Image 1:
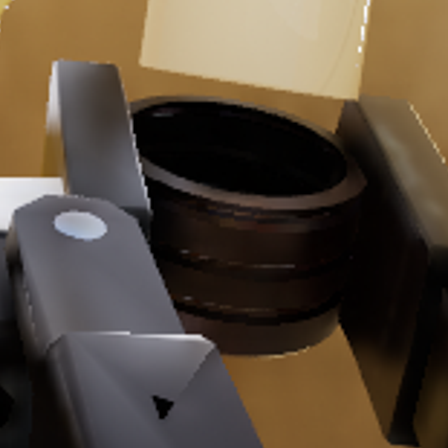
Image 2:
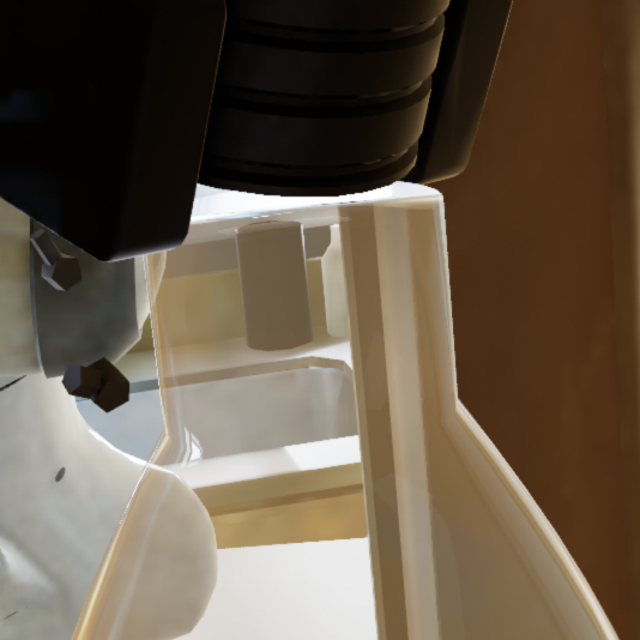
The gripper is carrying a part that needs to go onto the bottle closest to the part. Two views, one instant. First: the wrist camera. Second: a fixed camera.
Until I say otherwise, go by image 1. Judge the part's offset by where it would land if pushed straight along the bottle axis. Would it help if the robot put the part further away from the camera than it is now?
Yes

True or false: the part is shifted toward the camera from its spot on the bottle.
True

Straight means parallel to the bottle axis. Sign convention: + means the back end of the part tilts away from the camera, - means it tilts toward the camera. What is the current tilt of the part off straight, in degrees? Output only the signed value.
+18.7

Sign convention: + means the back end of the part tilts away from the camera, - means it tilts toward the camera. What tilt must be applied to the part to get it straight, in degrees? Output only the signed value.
-18.7

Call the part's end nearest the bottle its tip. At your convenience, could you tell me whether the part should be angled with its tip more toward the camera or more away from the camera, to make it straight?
Away

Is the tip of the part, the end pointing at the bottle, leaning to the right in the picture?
Yes

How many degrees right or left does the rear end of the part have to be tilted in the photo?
1.6° right.

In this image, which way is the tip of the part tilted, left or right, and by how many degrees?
Right, 1.6 degrees
